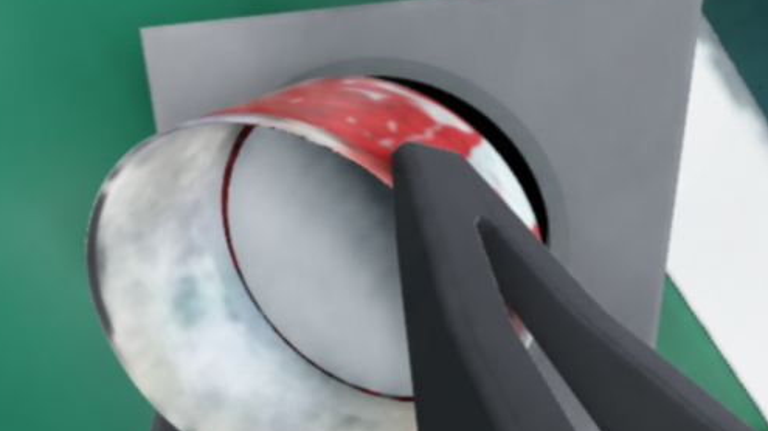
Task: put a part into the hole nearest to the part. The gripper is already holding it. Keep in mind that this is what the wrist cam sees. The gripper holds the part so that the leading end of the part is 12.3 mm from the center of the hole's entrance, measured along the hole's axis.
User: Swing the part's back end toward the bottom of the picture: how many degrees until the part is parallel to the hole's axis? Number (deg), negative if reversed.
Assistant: -8

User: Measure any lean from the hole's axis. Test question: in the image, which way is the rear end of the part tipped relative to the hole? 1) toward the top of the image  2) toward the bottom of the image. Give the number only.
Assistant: 2

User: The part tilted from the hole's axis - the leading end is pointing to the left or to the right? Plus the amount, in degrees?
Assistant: right, 13°

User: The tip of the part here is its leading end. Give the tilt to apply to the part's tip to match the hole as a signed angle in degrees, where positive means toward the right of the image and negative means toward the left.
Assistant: -13°

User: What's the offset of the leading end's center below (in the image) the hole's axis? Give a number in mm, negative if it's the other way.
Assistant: -2

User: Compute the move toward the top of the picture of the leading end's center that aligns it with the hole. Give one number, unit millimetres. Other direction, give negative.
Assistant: -2

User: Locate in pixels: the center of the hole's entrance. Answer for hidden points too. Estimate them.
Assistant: [373, 245]

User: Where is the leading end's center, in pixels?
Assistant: [361, 254]

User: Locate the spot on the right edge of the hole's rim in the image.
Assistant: [549, 264]

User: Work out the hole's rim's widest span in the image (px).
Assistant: 333 px

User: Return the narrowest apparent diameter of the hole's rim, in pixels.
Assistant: 302 px

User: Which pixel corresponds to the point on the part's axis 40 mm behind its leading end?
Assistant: [260, 343]

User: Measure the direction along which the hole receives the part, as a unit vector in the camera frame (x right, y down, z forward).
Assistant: [0.32, -0.33, 0.89]

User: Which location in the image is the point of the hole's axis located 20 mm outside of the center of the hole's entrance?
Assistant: [352, 272]

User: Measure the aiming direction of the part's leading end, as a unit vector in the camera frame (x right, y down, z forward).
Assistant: [0.52, -0.42, 0.74]

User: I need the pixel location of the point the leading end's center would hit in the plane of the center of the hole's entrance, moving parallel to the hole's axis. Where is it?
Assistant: [374, 238]
